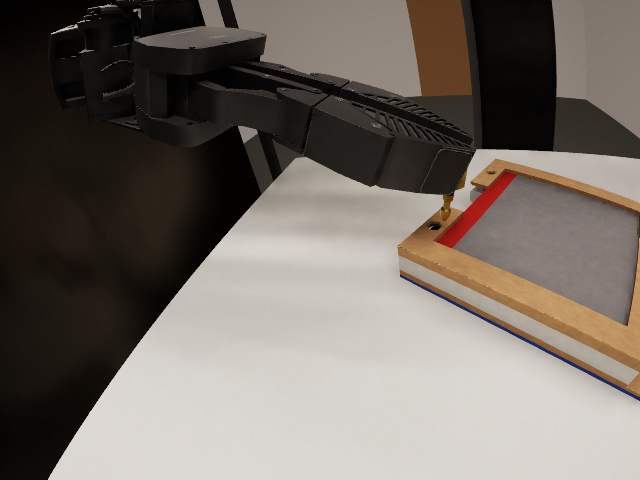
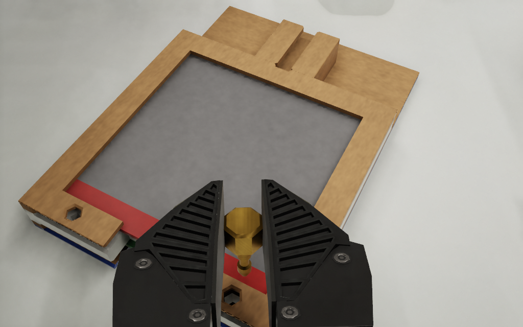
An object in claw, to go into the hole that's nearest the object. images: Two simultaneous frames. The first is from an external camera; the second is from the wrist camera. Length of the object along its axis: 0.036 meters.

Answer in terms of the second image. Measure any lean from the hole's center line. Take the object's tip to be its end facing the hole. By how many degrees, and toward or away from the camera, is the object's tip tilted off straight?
9 degrees, toward the camera.
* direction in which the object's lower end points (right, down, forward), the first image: [0.07, 0.78, 0.62]
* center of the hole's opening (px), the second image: (231, 295)
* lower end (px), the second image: (244, 274)
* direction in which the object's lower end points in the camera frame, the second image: [-0.01, 0.71, 0.70]
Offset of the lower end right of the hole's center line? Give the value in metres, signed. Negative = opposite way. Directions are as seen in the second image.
0.0061
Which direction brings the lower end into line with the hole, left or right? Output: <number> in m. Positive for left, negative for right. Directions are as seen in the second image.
0.0061
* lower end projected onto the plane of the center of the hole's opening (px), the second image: (244, 282)
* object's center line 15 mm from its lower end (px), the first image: (448, 197)
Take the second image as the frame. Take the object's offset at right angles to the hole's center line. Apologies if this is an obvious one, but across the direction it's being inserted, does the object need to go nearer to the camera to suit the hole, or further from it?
nearer
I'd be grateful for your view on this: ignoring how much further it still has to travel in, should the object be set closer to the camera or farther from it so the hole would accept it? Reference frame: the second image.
closer
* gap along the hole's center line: 0.0082 m
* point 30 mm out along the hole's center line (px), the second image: (229, 266)
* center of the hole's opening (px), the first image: (434, 225)
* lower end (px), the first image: (444, 220)
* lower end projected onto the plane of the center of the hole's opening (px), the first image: (444, 231)
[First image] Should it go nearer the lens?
No
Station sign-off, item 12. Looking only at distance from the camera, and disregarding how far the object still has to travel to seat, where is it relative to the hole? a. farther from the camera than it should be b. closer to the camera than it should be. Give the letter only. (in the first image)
b
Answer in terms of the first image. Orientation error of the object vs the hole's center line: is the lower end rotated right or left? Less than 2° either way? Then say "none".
left
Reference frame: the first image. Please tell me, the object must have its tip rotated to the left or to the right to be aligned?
To the right.
